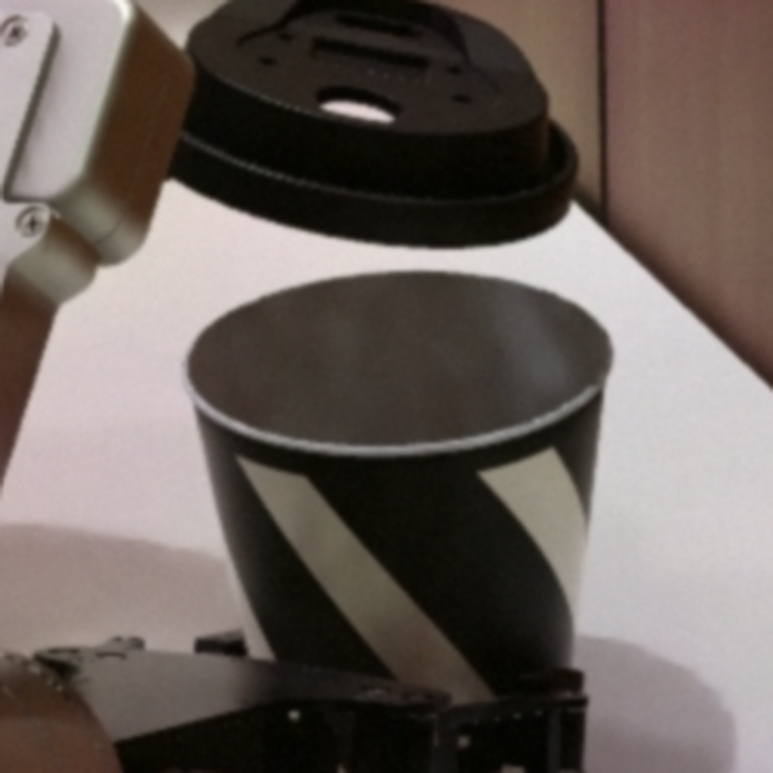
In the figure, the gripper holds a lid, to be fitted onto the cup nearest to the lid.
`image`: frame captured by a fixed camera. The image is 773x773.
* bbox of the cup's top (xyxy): [181, 269, 614, 449]
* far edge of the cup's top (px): [392, 269]
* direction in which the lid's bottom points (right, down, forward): [-0.19, 0.89, 0.41]
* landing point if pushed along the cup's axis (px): [362, 338]
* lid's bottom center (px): [352, 159]
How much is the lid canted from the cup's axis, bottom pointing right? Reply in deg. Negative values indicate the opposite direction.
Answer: -12.6
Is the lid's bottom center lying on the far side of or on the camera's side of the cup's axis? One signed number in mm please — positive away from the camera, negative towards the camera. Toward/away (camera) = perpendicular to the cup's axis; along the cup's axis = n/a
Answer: 9
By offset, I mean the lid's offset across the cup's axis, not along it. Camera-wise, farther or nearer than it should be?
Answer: Farther
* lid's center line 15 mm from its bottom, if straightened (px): [349, 89]
